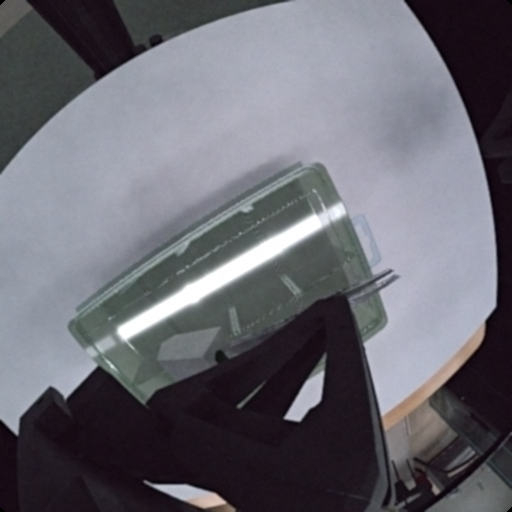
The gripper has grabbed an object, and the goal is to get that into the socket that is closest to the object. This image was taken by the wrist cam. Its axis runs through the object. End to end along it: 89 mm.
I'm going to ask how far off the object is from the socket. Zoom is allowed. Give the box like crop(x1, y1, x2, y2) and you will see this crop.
crop(180, 310, 280, 410)
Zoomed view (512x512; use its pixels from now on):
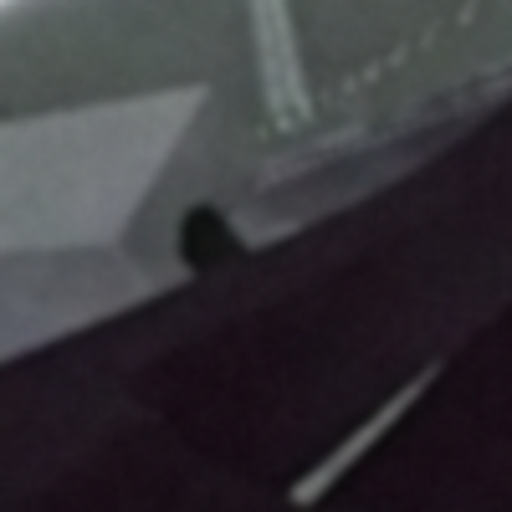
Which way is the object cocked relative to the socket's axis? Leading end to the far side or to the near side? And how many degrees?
15° to the near side
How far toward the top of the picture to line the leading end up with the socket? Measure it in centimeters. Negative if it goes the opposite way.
-0.38
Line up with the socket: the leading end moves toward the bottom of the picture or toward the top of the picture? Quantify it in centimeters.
0.38 cm down
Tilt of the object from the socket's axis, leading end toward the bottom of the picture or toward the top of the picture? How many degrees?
13° down
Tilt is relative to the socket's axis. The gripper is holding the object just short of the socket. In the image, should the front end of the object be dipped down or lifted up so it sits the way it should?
up
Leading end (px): [229, 215]
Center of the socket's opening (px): [217, 255]
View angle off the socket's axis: 47°
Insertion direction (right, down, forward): [-0.81, 0.32, 0.49]
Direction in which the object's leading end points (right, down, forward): [-0.88, 0.45, 0.17]
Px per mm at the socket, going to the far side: 7.0
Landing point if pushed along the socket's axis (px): [205, 218]
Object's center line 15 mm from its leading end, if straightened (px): [355, 198]
